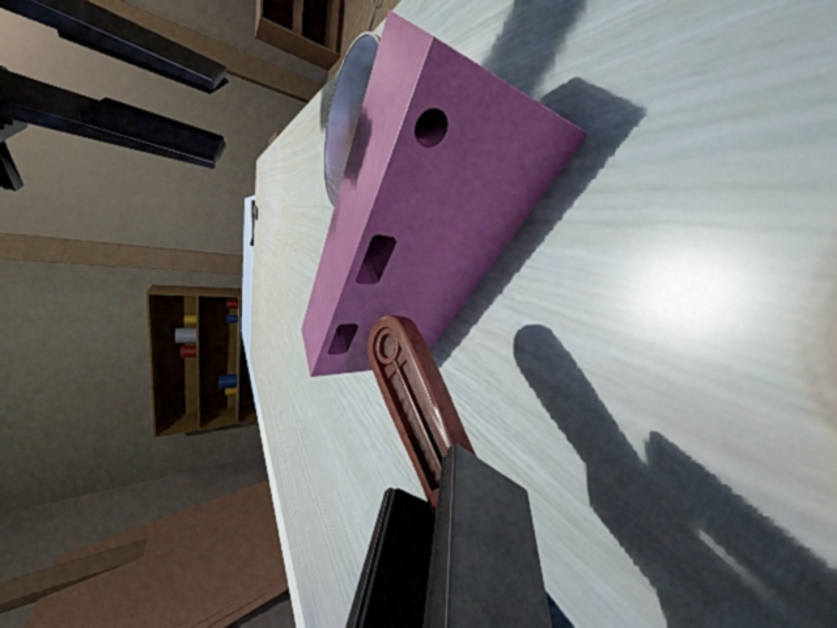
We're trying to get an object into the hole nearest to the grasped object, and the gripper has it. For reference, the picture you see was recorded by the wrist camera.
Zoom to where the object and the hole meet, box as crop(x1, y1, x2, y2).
crop(200, 190, 530, 520)
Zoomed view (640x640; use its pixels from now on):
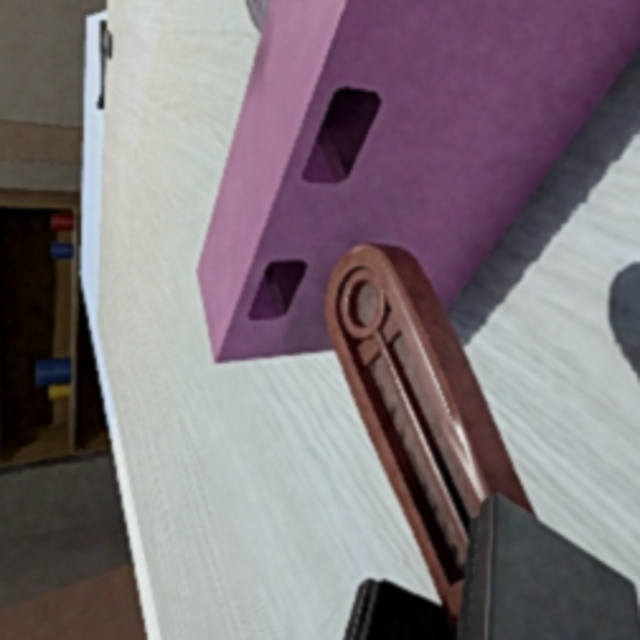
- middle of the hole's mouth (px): (340, 139)
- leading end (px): (355, 257)
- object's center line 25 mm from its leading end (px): (393, 344)
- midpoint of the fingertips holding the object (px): (487, 587)
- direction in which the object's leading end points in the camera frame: [-0.40, -0.75, 0.52]
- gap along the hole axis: 27 mm
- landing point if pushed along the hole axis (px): (325, 181)
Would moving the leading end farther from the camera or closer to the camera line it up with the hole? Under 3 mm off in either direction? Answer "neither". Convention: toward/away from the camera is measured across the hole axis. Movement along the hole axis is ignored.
closer
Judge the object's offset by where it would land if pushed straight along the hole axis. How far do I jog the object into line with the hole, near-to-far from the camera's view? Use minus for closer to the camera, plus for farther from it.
-12 mm
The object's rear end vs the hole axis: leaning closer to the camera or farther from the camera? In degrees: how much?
2.2 degrees farther
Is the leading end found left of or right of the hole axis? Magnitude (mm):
8 mm left
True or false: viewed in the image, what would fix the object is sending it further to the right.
True
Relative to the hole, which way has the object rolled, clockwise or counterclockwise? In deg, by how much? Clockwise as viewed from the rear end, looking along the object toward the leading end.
12.4 degrees clockwise
